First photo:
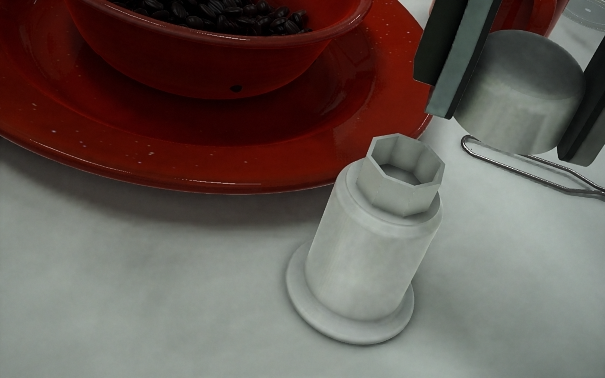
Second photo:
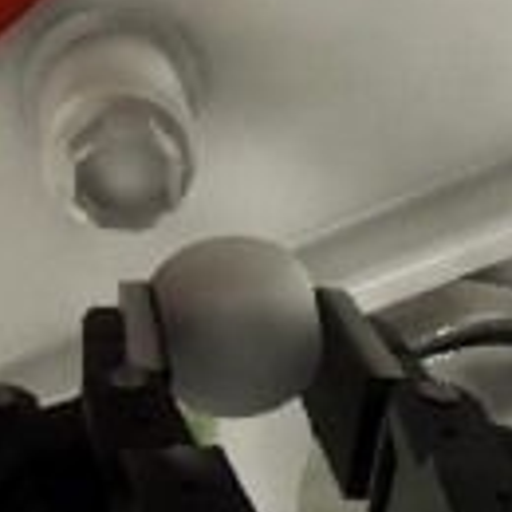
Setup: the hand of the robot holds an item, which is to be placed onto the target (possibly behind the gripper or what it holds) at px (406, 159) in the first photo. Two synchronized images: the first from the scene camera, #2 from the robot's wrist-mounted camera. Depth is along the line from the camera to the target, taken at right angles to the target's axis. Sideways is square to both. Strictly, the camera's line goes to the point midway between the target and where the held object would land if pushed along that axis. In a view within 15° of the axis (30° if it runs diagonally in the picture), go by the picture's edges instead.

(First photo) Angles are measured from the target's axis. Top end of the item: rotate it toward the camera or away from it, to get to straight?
Away
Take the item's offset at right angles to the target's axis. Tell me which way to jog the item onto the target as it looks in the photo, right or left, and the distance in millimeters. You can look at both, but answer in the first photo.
Left, 19.0 millimeters
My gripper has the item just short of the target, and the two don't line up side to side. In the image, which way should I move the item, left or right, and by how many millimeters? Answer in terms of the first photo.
Left, 19.0 mm
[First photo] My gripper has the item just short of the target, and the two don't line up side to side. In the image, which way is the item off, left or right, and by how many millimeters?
Right, 19.0 mm
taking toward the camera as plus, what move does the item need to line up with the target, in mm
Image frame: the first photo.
-7.7 mm
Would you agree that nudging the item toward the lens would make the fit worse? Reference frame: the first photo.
Yes
